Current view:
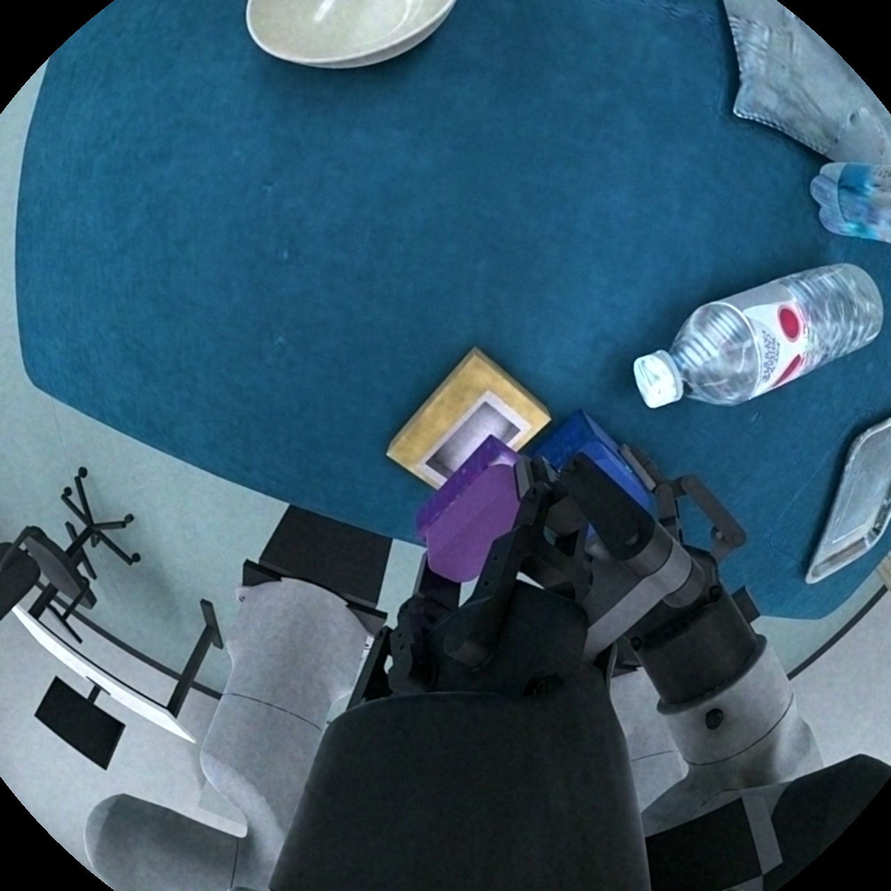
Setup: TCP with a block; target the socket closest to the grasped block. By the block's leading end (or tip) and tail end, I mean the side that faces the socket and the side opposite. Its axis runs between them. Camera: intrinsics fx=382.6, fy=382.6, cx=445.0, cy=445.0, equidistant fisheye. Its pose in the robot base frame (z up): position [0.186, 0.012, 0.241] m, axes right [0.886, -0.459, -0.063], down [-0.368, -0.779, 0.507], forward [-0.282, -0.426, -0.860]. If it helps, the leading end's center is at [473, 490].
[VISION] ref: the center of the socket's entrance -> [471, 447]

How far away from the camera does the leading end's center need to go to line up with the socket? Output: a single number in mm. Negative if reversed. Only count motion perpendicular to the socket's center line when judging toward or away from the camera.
8.8
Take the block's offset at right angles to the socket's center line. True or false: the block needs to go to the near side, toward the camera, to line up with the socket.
False
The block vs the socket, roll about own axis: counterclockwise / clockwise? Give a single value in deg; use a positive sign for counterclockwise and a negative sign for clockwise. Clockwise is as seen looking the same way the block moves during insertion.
0.3
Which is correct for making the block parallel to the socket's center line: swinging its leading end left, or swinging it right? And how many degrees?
8.1° right
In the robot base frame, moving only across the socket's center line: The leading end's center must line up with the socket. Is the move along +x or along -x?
-x
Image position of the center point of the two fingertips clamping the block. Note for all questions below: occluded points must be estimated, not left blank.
[486, 520]
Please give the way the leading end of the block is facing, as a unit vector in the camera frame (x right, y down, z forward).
[-0.08, -0.48, 0.87]
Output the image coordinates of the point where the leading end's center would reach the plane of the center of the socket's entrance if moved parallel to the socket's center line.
[473, 436]
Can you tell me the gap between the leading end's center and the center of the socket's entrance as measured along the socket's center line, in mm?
59.7
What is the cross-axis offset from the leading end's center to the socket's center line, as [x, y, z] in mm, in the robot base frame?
[-4.8, -7.4, 0.0]
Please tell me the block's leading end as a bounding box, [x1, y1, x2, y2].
[414, 433, 533, 538]
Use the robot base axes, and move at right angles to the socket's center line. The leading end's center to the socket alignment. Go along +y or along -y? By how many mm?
7.4 mm -y
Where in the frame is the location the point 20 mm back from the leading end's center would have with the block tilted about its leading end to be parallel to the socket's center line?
[473, 515]
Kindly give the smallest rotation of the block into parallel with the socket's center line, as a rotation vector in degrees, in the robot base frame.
[-2, -8, 0]
